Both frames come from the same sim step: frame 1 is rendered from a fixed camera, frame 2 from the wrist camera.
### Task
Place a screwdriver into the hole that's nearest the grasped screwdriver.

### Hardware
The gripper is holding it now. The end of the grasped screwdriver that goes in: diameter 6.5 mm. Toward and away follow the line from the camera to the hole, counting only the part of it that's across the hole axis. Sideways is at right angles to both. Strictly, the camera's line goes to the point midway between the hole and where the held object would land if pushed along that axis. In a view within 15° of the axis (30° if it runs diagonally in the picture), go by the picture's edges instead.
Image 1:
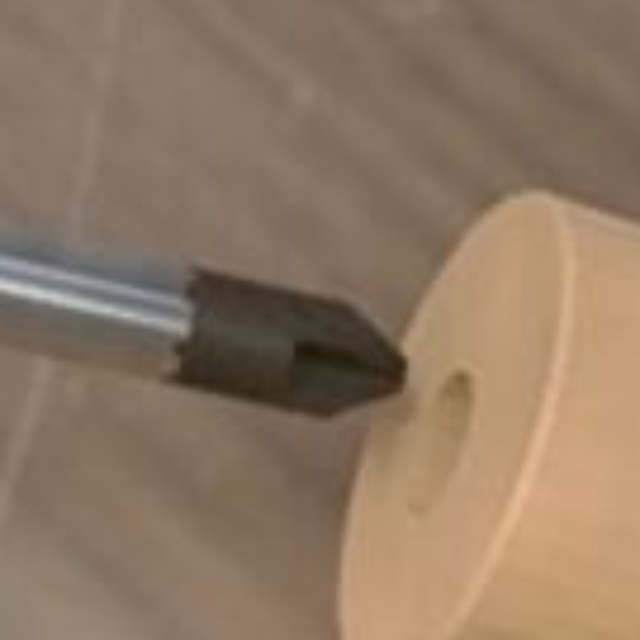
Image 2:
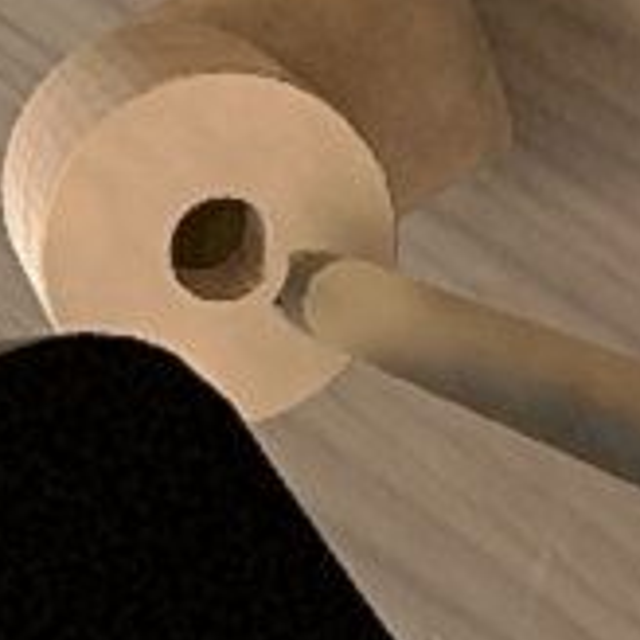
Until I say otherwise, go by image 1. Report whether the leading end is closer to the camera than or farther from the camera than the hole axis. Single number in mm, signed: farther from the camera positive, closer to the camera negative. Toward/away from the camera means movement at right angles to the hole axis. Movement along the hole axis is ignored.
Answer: 5.6
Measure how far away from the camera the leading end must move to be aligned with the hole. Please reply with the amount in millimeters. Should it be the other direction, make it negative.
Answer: -5.6
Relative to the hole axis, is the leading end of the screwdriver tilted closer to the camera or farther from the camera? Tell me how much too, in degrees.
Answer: closer, 5°
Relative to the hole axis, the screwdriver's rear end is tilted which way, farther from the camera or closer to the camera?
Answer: farther
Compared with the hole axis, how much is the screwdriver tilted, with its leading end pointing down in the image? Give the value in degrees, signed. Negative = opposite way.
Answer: -4
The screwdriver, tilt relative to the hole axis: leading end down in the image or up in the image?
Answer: up
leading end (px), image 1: (402, 376)
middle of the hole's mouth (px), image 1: (439, 444)
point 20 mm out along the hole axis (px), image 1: (104, 341)
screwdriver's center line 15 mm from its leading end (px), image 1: (153, 319)
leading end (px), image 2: (298, 284)
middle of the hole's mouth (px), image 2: (222, 249)
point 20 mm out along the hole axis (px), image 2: (264, 299)
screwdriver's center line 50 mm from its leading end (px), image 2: (507, 369)
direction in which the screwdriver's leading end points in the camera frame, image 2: [-0.35, 0.05, 0.94]
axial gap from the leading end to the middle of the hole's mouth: 1.6 mm
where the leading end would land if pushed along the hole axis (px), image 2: (295, 280)
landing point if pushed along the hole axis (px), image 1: (427, 384)
